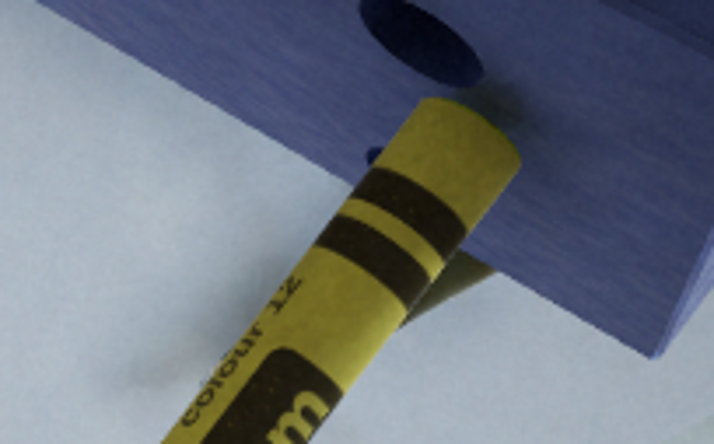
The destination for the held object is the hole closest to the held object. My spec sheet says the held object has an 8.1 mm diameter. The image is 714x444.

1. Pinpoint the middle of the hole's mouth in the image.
(420,42)

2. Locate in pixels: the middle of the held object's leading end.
(473,130)

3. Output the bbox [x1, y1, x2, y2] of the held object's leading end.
[423, 93, 524, 167]

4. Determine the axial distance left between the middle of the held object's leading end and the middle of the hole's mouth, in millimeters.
2.2 mm

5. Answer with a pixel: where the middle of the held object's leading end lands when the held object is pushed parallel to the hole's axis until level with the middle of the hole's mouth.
(492,104)

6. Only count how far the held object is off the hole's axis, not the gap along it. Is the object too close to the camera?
No.

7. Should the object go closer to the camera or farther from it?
Closer

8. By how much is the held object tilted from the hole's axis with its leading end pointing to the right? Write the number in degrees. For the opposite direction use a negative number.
1

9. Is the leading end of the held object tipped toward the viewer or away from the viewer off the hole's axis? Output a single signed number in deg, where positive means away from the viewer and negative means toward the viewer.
-2

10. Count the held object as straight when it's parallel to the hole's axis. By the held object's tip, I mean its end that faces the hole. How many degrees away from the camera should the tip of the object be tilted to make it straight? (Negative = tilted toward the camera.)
2°
